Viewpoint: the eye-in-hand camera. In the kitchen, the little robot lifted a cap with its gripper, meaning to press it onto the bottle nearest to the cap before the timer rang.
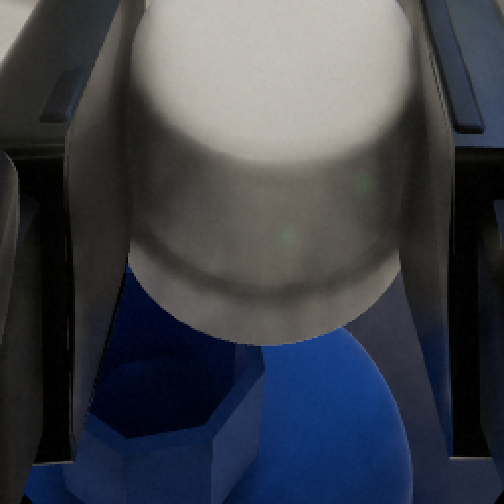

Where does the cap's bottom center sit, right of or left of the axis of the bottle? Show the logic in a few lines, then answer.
Bottom at [267, 209], bottle at [155, 346]
Gap along the axis ≈ 14.2 mm
Pushed straight on, it lands at [262, 291]
Its miss has a component of 106.7 px right
Scale that way ≈ 10.85 px/mm
Offset = 106.7 / 10.85 = 9.8 mm
=> Right

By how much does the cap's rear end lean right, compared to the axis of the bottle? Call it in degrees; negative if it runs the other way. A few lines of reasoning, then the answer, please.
Bottom at [267, 209]
20 mm back along its center line: [276, 68]
If it were straight, that would be at [276, 66]
The difference has a component of 0.7 px left
At about 13.21 px/mm, that's 0.7 / 13.21 = 0.1 mm
Its rear end leans asin(0.1 / 20) = 0° that way
=> 0

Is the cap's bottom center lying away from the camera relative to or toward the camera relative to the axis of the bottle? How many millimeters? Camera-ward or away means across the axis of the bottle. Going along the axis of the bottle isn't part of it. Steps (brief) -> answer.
Bottom at [267, 209], bottle at [155, 346]
Gap along the axis ≈ 14.2 mm
Pushed straight on, it lands at [262, 291]
Its miss has a component of 51.7 px away from the camera
Scale that way ≈ 9.93 px/mm
Offset = 51.7 / 9.93 = 5.2 mm
=> Away, 5.2 mm

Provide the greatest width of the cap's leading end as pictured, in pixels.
293 px

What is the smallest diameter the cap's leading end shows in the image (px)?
254 px

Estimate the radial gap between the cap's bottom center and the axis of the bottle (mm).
11.1 mm
